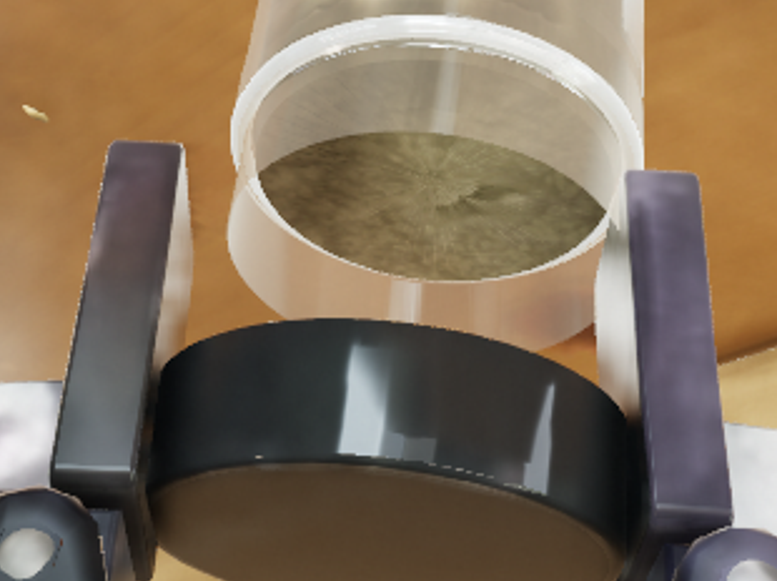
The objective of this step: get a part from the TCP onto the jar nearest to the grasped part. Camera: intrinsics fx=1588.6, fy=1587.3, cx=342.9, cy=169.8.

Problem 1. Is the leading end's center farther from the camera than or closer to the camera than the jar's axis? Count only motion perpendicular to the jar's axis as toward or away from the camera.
Farther
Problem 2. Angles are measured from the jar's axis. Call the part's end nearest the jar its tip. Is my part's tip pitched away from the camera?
No.
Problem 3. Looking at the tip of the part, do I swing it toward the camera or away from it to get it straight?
Away
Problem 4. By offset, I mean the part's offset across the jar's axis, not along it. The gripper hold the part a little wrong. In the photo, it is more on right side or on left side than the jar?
Left side
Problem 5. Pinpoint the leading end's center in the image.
(390,421)
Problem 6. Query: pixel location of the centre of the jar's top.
(432,180)
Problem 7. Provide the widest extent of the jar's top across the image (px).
360 px
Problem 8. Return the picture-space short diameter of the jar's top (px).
219 px
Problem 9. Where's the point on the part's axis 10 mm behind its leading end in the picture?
(379,523)
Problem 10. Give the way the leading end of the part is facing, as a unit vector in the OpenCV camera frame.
[0.11, -0.85, 0.51]
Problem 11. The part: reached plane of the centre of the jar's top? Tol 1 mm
No
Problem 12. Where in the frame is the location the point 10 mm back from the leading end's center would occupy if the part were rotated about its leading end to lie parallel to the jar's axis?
(378,518)
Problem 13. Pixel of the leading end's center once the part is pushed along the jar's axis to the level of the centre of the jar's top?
(416,190)
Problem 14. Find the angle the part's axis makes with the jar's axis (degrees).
7.0 degrees
